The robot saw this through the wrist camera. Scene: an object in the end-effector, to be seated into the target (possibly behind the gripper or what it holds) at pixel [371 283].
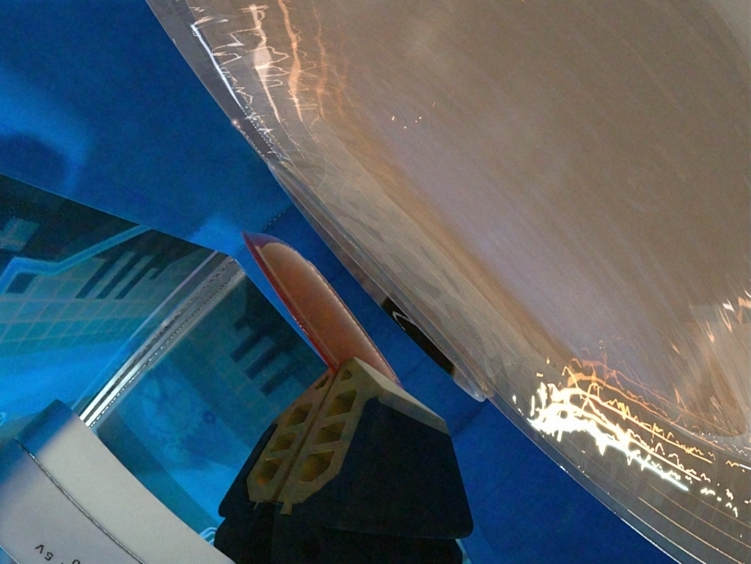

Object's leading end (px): (353, 327)
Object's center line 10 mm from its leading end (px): (338, 338)
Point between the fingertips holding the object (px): (361, 360)
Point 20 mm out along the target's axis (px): (340, 311)
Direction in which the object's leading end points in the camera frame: [0.80, -0.58, 0.18]
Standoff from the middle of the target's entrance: 21 mm
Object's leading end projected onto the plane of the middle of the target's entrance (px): (382, 300)
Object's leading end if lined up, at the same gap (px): (338, 313)
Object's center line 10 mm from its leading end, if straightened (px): (339, 339)
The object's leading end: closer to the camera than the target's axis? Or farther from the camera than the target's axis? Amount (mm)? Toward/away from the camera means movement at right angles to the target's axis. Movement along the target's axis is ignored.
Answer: Can't tell exactly from this view: probably between 9 mm farther and 37 mm farther. A closer look or another angle would help.
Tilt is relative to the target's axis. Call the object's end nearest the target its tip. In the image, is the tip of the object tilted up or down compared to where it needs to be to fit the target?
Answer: down
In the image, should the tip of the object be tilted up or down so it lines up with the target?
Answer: up
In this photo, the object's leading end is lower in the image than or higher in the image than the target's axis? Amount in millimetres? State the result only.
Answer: 10 mm lower
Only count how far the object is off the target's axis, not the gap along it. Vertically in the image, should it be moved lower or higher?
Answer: Higher
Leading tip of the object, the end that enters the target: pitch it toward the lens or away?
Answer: Toward the lens
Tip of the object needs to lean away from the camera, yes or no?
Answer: No
